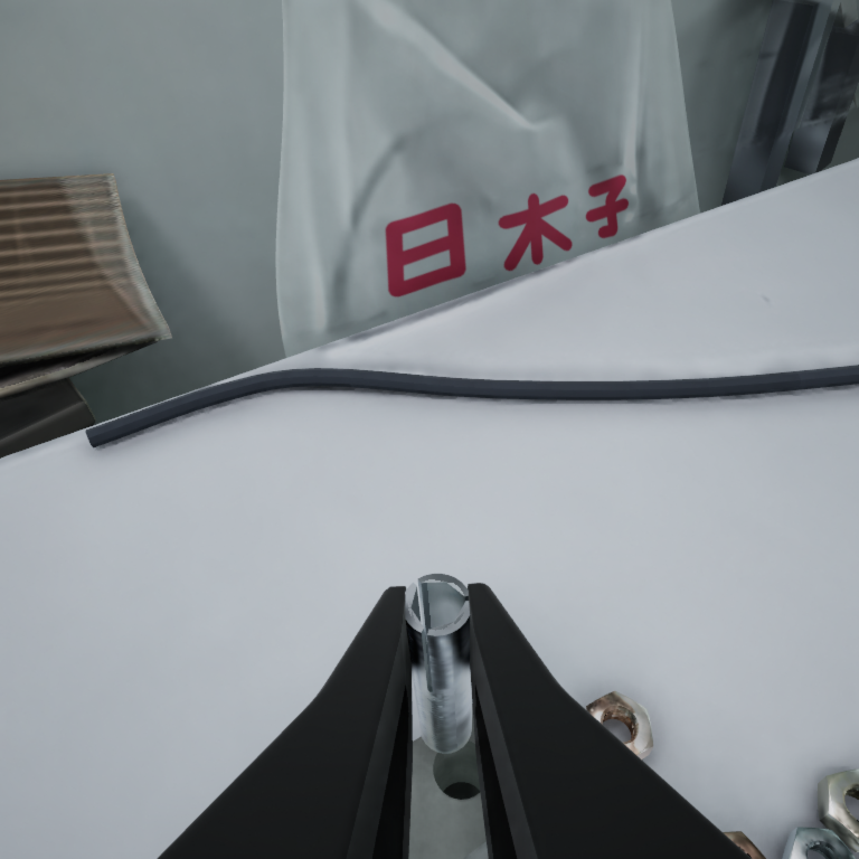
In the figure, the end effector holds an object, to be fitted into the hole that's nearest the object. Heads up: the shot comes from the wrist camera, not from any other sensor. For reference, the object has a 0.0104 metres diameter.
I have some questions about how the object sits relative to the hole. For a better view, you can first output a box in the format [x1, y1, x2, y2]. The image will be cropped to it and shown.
[340, 600, 580, 840]
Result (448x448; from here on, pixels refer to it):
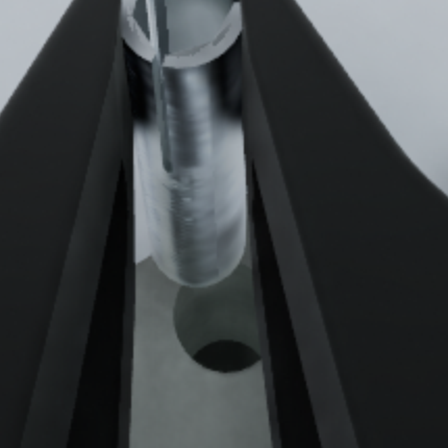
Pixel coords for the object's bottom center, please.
(197, 235)
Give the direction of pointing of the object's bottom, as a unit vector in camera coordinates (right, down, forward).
[0.05, 0.71, 0.71]
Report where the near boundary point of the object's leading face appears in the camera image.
(199, 287)
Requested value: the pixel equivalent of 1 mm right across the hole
8.8
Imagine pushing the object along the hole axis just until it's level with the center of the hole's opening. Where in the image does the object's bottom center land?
(200, 284)
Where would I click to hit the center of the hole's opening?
(225, 314)
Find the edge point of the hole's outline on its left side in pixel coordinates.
(173, 316)
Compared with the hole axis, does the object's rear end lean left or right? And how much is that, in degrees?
0°
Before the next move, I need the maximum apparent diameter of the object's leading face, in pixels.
100 px
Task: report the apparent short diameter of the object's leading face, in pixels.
97 px
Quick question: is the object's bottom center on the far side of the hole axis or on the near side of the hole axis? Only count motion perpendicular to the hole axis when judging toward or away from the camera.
far side
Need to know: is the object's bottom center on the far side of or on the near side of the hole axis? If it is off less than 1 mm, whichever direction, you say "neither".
far side
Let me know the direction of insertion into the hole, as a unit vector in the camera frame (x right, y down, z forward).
[0.04, 0.71, 0.71]
